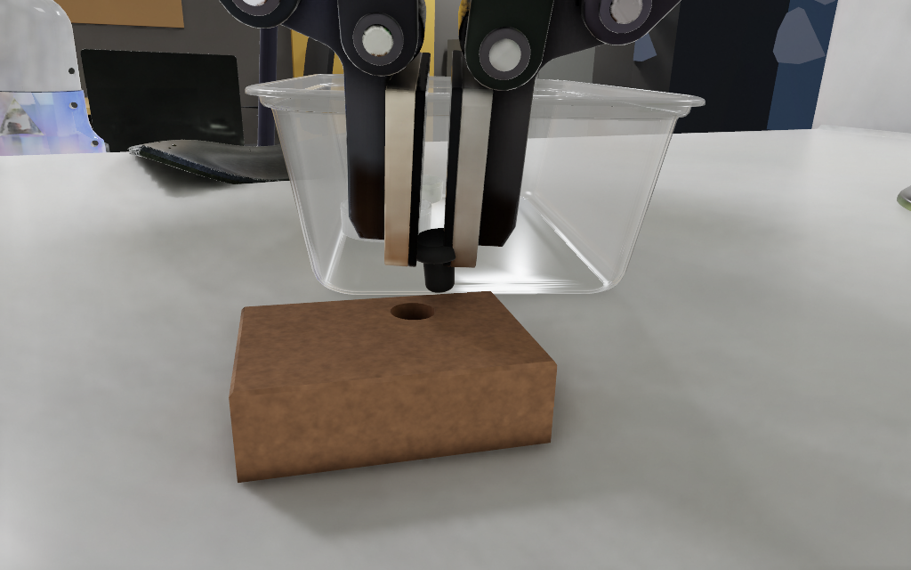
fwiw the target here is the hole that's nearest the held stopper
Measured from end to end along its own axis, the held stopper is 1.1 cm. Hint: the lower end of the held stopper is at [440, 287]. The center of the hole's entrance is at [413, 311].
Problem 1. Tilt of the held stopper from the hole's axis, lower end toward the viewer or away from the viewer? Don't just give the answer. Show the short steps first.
If it were straight, the held stopper would be seen about 71° from end-on
It's seen about 60° from end-on
Its back end leans 71 - 60 = 11° toward the viewer, so its lower end points away from the viewer
=> away
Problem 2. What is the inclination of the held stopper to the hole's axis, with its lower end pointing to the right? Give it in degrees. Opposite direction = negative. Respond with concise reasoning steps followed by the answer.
Lower end at [440, 287]
10 mm back along its center line: [437, 242]
If it were straight, that would be at [441, 239]
The difference has a component of 3.8 px to the left
At about 5.09 px/mm, that's 3.8 / 5.09 = 0.7 mm
Its back end leans asin(0.7 / 10) = 4° that way, so its lower end points to the right
=> 4
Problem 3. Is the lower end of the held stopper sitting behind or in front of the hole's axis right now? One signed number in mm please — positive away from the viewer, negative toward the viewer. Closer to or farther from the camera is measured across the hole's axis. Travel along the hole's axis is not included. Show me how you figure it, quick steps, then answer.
Lower end at [440, 287], hole at [413, 311]
Gap along the axis ≈ 2.6 mm
Pushed straight in, it lands at [440, 299]
Its miss has a component of 12.2 px away from the viewer
Scale that way ≈ 1.81 px/mm
Offset = 12.2 / 1.81 = 6.7 mm
=> 6.7
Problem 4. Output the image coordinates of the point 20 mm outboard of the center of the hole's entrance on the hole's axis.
[413, 209]
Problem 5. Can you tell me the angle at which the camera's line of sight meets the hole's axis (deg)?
68 degrees
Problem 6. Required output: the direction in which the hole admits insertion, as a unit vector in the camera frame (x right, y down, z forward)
[-0.03, 0.94, 0.33]
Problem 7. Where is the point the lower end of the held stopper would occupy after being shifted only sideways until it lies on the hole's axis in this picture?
[413, 298]
